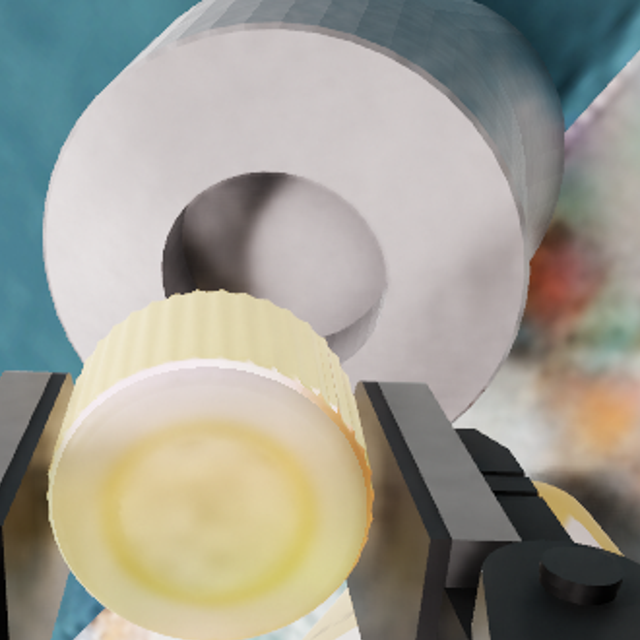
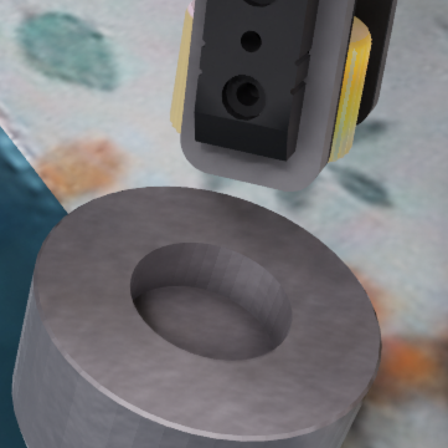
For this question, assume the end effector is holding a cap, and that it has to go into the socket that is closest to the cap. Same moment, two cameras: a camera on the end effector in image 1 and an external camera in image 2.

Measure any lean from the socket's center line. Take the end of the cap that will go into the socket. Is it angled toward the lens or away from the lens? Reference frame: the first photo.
Away from the lens
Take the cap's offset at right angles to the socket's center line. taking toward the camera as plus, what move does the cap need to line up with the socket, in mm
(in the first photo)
-1.7 mm
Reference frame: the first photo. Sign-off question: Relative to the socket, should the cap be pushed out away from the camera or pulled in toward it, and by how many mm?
Out away from the camera, 1.7 mm
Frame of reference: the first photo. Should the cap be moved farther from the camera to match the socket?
Yes
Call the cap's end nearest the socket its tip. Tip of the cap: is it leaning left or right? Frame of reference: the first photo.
Left.
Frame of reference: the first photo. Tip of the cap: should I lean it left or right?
Right.
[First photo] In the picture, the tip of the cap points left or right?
left
